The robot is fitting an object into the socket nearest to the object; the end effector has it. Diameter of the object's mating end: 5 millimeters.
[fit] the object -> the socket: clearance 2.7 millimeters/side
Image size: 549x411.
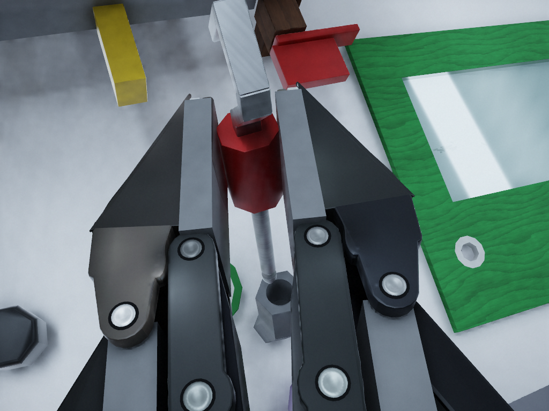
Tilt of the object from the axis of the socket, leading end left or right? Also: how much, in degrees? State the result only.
0.6 degrees right
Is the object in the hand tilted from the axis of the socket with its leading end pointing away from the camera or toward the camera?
toward
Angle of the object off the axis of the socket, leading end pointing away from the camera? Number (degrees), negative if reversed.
-4.0
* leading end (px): [270, 281]
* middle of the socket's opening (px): [279, 292]
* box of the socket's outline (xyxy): [265, 279, 293, 305]
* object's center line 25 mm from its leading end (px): [264, 242]
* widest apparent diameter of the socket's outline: 28 px
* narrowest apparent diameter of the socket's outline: 26 px
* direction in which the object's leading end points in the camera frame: [0.06, 0.61, 0.79]
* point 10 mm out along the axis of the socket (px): [278, 280]
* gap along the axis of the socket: 11.0 mm
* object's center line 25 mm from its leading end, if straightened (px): [265, 247]
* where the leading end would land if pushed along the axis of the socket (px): [271, 293]
